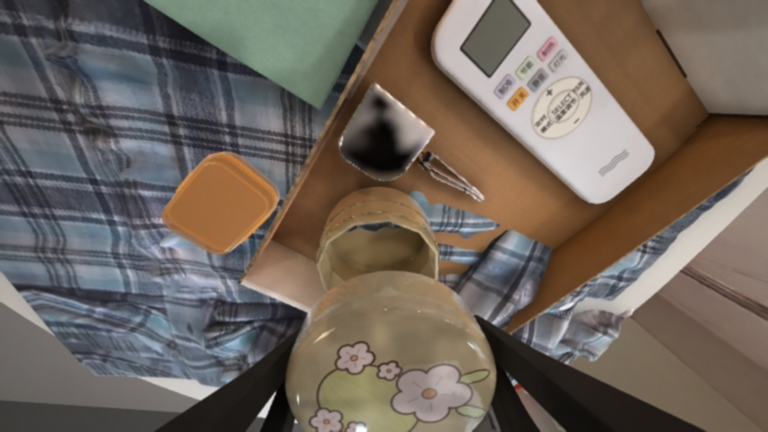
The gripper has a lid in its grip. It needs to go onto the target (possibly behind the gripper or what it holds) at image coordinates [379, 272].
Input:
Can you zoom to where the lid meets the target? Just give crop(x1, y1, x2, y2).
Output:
crop(170, 92, 510, 432)
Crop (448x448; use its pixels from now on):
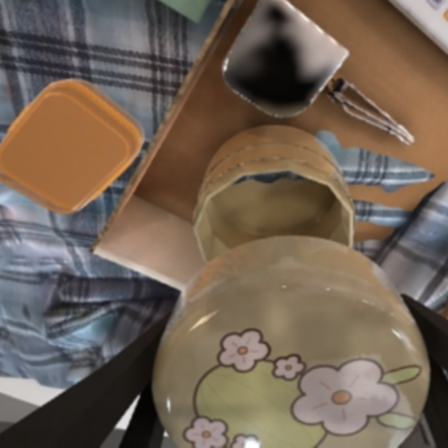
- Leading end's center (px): (289, 340)
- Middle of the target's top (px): (275, 237)
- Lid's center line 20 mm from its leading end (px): (293, 407)
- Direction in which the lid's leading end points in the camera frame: [-0.03, -0.29, 0.96]
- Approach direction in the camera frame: [-0.04, -0.48, 0.88]
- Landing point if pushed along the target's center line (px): (283, 246)

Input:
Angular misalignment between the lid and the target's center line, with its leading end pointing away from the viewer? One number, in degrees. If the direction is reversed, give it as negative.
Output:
12.1

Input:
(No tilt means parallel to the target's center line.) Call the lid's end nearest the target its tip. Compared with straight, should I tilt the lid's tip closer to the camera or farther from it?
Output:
Closer to the camera.

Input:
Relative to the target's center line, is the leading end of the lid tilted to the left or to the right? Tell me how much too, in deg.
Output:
Right, 0.3 deg

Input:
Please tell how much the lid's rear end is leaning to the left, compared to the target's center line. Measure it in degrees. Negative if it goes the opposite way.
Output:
0.3

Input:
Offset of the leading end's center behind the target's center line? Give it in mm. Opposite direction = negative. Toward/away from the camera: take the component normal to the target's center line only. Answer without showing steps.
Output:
5.5

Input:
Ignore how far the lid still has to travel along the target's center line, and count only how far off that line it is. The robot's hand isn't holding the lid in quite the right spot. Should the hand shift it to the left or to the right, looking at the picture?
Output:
It should shift it to the left.

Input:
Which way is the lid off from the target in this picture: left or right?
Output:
right
